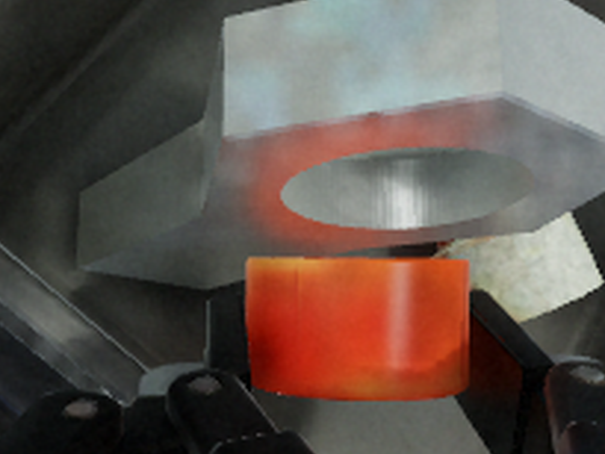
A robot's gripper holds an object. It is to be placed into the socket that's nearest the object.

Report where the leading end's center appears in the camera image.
[355, 258]
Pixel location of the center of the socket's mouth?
[403, 193]
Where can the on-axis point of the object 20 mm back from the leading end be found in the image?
[354, 360]
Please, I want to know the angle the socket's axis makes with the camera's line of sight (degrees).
71°
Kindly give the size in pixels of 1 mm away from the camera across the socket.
1.8
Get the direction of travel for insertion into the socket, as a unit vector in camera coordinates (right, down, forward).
[0.02, -0.97, 0.23]
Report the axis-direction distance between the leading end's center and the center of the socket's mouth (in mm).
7.9 mm
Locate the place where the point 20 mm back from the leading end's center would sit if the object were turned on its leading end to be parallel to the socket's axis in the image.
[358, 360]
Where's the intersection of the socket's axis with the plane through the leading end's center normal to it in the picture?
[405, 235]
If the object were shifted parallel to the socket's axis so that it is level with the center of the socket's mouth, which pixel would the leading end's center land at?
[354, 220]
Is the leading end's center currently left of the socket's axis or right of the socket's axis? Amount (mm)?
Left, 9.2 mm
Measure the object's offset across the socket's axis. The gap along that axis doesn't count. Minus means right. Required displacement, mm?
-9.2 mm
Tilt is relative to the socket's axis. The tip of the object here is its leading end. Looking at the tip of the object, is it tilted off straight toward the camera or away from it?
Toward
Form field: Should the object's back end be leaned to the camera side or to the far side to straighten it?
The back end should be leaned 15° to the camera side.
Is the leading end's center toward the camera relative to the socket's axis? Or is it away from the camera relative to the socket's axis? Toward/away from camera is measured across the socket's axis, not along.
Away
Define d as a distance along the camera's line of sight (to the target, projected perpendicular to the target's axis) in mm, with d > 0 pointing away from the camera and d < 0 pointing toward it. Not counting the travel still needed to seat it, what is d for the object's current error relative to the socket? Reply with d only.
14.8
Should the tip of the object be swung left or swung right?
It should be swung left.
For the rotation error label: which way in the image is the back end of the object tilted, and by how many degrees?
Left, 2°
